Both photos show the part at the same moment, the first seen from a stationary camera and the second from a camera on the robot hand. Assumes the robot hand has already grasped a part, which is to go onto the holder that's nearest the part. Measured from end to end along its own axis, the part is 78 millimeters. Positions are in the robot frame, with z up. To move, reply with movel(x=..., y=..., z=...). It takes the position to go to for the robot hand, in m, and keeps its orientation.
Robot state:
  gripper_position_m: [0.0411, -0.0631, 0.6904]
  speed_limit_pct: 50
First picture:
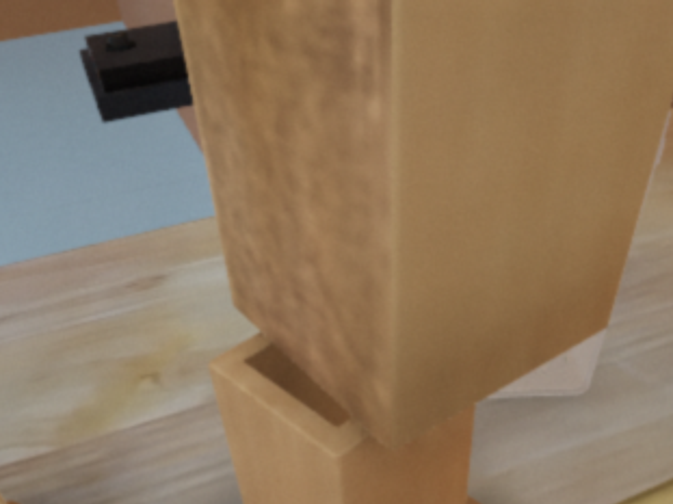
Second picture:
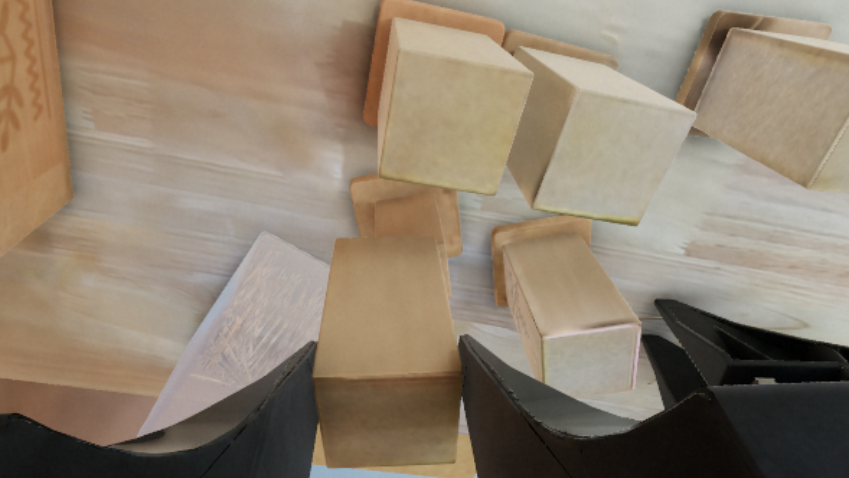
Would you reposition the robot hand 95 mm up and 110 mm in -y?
movel(x=0.0411, y=-0.1731, z=0.7854)
